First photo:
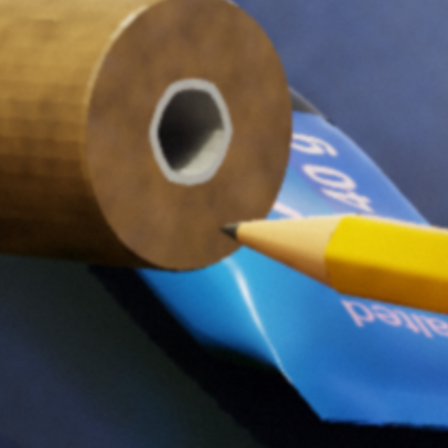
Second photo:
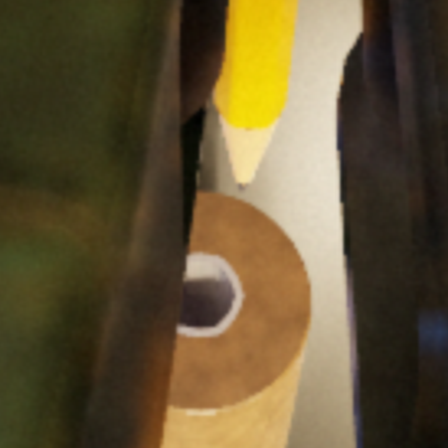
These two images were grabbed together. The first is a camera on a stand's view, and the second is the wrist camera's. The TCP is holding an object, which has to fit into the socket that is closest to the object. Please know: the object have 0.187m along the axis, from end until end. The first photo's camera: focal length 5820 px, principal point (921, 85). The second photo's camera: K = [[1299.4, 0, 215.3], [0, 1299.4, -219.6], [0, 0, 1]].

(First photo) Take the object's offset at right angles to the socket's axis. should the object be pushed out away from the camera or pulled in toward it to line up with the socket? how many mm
pushed out away from the camera, 3.5 mm
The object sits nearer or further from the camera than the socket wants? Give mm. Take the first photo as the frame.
Nearer, 3.5 mm.
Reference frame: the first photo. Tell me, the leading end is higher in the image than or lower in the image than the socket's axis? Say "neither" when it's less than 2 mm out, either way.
lower
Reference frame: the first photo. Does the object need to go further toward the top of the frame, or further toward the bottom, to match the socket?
Further toward the top
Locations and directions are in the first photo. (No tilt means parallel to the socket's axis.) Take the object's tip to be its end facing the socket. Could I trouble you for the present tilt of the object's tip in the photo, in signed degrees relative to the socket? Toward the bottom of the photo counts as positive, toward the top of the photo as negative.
-4°
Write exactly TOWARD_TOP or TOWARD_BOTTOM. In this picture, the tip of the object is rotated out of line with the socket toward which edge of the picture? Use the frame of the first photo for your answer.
TOWARD_TOP
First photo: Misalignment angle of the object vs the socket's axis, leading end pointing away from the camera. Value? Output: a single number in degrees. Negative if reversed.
0
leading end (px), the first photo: (221, 228)
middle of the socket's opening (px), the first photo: (191, 131)
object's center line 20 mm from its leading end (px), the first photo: (379, 259)
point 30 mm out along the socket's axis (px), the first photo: (427, 150)
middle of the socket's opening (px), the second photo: (199, 294)
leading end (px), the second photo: (242, 190)
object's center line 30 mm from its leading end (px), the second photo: (256, 20)
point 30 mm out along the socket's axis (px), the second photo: (206, 158)
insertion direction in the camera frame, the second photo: [-0.03, 0.71, 0.70]
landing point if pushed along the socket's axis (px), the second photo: (238, 228)
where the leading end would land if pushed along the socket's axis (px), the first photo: (153, 222)
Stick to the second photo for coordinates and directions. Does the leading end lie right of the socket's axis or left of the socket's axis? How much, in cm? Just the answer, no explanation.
right, 0.39 cm
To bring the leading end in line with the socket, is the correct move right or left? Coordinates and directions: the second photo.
left
